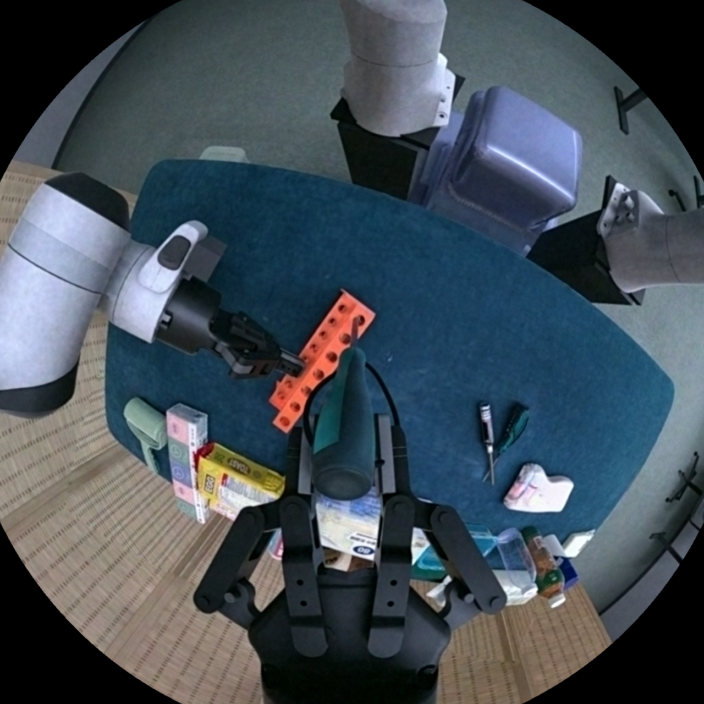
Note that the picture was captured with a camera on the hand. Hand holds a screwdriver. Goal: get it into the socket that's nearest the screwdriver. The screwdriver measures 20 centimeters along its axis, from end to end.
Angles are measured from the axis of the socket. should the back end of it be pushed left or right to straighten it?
left

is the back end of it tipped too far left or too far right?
right

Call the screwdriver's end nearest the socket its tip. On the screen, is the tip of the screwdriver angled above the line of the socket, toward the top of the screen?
Yes

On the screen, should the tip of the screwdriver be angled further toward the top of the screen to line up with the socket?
No

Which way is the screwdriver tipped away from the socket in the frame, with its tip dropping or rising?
rising

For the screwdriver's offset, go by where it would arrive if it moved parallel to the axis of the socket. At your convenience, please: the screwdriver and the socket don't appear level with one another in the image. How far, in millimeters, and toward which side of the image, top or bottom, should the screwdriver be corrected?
Toward the bottom, 3.3 mm

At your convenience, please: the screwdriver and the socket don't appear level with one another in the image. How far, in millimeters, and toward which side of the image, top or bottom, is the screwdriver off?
Toward the top, 3.3 mm

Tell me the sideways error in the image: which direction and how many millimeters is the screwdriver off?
Left, 2.2 mm

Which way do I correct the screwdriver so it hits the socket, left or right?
right

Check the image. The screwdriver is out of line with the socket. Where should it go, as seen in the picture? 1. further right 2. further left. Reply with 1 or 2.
1
